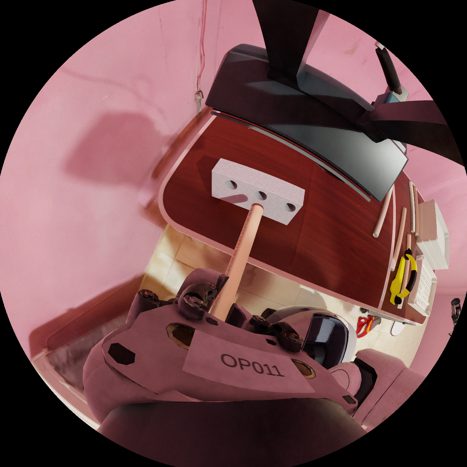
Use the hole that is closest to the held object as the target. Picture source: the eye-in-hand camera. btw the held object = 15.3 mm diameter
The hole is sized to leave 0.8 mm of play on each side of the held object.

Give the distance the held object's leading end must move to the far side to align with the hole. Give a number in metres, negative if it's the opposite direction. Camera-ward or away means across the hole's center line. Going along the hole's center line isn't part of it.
0.0052
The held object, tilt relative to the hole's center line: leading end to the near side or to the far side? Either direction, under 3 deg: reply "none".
Far side
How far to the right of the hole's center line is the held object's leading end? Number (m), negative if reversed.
0.0015
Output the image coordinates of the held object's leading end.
(257, 207)
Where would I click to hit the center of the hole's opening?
(260, 195)
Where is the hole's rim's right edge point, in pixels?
(266, 198)
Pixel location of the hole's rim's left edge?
(254, 193)
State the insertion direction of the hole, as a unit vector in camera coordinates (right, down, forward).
[0.36, -0.83, 0.43]
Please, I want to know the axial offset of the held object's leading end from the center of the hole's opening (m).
0.0240 m
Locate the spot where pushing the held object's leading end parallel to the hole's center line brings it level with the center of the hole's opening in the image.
(262, 193)
